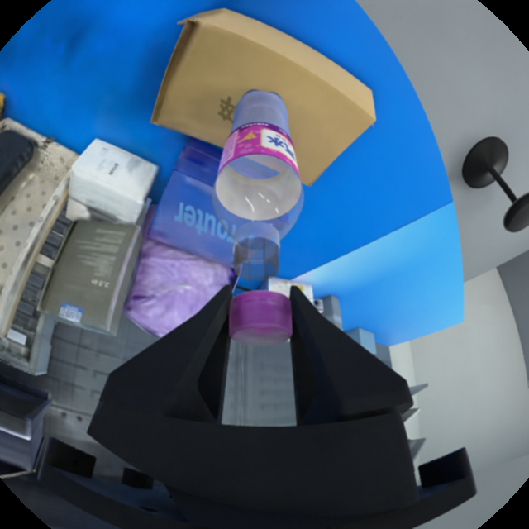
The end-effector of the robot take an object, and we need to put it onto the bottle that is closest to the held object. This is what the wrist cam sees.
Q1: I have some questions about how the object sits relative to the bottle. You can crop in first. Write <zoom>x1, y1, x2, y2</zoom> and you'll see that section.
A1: <zoom>200, 240, 340, 380</zoom>
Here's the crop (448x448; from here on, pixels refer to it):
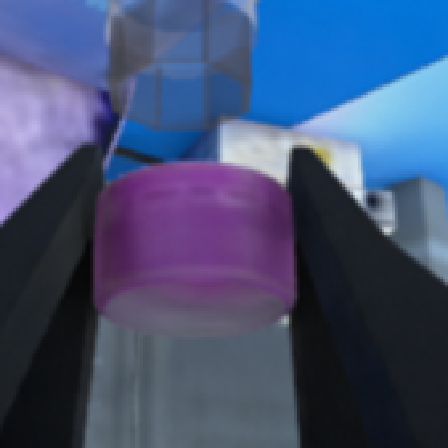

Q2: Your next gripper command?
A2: Tilt the object's tail end 4° farther from the camera, pivoting on its leading end. Shift the object 2 mm left and 2 mm closer to the camera. Then guide it straight on.

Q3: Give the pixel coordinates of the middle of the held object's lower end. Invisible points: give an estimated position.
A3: [193, 208]

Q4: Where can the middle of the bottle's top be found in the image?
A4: [179, 97]

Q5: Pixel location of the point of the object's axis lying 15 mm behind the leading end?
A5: [194, 299]

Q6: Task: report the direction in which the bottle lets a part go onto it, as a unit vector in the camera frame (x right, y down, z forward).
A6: [0.00, -0.85, 0.53]

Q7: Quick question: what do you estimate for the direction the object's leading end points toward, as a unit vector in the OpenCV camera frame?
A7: [-0.02, -0.81, 0.59]

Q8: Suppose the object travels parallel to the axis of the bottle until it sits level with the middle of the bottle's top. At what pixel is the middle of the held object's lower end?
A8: [194, 102]

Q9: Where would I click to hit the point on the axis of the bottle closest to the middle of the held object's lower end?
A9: [178, 204]

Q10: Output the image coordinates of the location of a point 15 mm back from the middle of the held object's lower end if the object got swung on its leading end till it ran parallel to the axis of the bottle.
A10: [193, 301]
